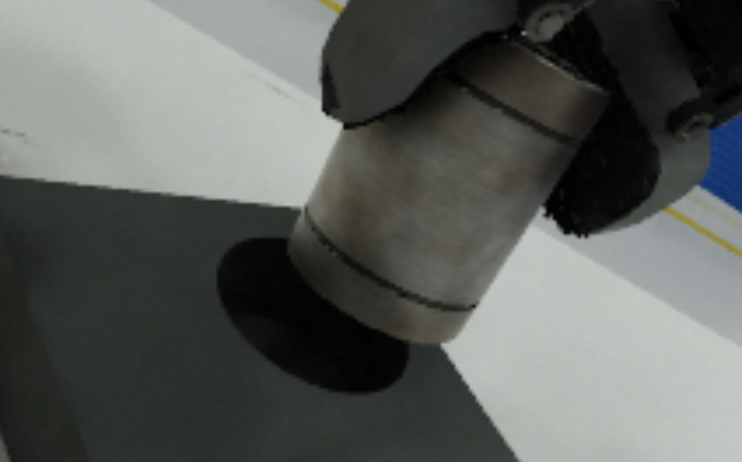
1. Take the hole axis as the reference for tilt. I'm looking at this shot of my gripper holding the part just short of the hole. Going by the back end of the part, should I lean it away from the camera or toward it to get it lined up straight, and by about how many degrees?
Toward the camera, 8°
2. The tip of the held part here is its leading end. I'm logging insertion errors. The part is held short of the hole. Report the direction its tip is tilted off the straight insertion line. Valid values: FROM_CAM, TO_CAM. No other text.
TO_CAM
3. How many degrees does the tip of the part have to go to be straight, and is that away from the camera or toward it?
8°, away from the camera
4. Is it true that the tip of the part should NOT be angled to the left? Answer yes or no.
no
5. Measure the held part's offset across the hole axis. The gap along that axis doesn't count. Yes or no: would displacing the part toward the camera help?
Yes
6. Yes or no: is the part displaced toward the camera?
No
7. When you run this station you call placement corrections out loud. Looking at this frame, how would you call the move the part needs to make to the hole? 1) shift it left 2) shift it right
1
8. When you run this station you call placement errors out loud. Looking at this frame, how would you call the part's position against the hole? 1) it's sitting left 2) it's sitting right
2
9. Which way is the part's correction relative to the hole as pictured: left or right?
Left
